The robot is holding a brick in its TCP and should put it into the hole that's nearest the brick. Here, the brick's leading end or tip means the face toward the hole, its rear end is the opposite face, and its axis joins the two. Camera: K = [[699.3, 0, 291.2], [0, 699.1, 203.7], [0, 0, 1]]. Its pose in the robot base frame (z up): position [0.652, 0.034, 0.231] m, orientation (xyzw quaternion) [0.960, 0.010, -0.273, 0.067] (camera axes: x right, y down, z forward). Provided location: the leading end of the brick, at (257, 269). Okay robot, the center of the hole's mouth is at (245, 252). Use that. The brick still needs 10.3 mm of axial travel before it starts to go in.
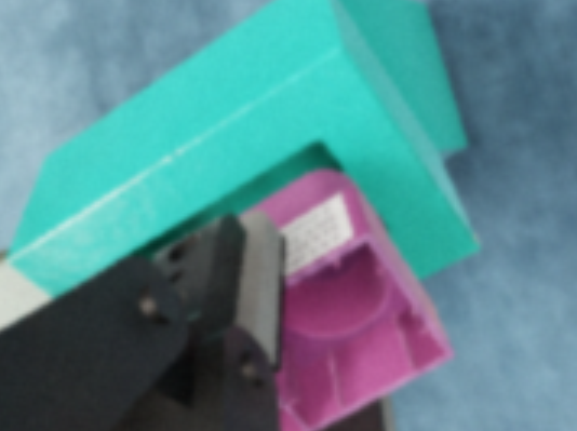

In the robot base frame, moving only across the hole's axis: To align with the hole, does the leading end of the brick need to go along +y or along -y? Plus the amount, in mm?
-y, 3.1 mm

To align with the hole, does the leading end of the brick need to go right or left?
left

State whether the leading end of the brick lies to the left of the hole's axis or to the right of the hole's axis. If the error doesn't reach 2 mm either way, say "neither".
right

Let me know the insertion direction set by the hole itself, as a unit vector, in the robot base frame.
[-0.51, 0.48, -0.71]

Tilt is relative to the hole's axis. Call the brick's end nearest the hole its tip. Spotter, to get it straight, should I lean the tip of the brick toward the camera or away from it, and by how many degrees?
Toward the camera, 10°

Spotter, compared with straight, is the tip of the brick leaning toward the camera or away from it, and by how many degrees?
Away from the camera, 10°

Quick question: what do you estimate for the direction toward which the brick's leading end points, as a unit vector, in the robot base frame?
[-0.56, 0.32, -0.76]

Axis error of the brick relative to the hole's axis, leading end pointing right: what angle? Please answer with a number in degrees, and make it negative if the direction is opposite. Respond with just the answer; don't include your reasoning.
0

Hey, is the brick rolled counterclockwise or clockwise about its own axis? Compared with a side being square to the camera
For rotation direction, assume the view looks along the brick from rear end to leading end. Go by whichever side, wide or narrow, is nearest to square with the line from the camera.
counterclockwise

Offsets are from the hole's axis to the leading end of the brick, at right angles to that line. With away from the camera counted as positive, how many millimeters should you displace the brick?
3.5 mm

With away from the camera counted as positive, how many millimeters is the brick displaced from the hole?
-3.5 mm

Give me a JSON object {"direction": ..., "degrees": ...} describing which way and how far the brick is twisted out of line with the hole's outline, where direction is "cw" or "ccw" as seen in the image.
{"direction": "cw", "degrees": 2}

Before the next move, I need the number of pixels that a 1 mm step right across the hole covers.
4.2

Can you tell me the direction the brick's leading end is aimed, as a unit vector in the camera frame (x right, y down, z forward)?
[-0.08, -0.45, 0.89]

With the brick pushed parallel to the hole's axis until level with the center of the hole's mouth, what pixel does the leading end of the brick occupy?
(255, 240)
